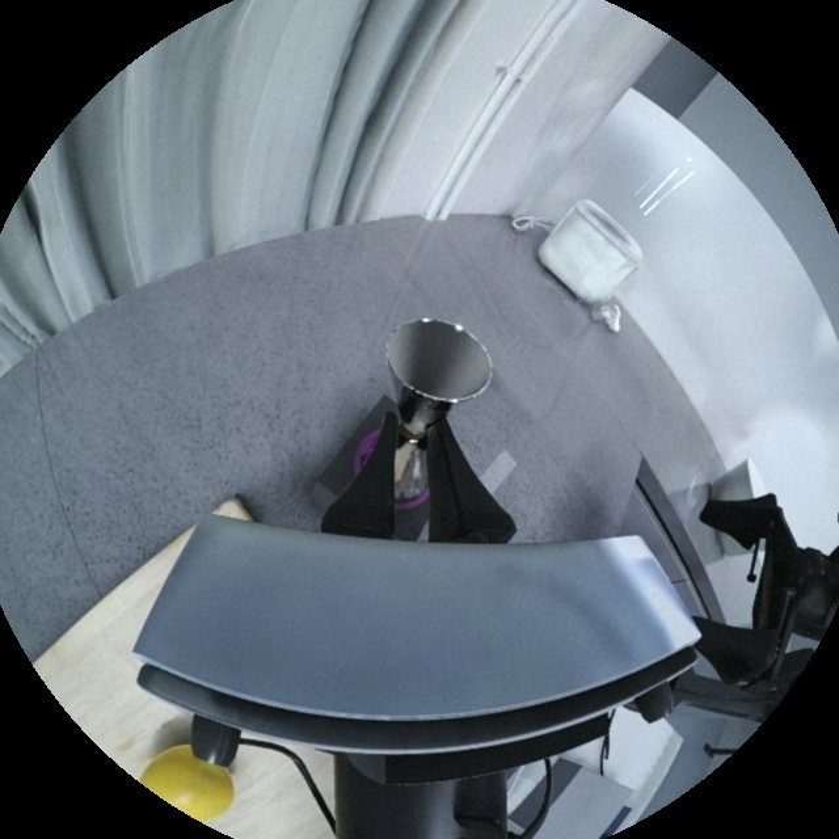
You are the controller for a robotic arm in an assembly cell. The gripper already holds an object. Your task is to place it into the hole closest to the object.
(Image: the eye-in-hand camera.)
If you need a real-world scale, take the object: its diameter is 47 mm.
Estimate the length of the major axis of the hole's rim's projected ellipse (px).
73
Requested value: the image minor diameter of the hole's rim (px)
65
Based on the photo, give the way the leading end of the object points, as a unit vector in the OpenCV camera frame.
[-0.20, 0.52, 0.83]
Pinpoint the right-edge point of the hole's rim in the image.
[430, 471]
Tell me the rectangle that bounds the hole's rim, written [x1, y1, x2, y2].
[360, 433, 430, 502]
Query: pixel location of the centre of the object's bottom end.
[397, 470]
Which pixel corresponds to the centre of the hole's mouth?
[396, 466]
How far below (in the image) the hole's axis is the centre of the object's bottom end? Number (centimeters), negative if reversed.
+0.5
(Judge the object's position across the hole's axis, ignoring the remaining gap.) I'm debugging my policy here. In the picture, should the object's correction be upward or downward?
Upward
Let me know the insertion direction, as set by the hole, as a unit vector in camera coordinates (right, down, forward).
[-0.38, 0.44, 0.81]
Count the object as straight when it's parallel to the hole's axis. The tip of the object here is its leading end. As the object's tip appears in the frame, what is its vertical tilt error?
Tip tilted down
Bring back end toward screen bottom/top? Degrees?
Toward screen bottom, 3°
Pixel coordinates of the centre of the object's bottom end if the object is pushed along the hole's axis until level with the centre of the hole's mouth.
[393, 473]
